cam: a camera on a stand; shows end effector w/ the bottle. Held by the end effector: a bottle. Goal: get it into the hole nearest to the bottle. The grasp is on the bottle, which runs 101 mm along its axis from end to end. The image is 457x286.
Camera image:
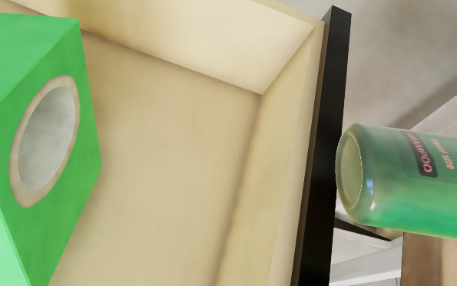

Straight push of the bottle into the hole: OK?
Not yet. Swing the bottle's rear end 3 deg toward the top of the picture and 2 deg to the near side, pivoting on its leading end. Shift the bottle 2.5 mm toward the top of the picture and 1.7 mm to the near side. Then push it straight in.

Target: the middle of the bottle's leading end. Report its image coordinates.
(347, 169)

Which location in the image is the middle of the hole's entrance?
(50, 136)

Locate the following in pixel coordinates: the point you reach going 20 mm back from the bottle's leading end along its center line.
(406, 177)

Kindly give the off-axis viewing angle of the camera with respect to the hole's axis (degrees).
66 deg

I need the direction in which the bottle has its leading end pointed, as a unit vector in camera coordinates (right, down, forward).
[-0.99, -0.15, 0.00]

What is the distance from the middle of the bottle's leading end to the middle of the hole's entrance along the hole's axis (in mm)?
102.0 mm

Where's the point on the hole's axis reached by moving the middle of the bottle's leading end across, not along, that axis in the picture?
(349, 161)

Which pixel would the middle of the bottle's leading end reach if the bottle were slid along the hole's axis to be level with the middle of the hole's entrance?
(52, 143)

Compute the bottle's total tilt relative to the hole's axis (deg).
4 deg
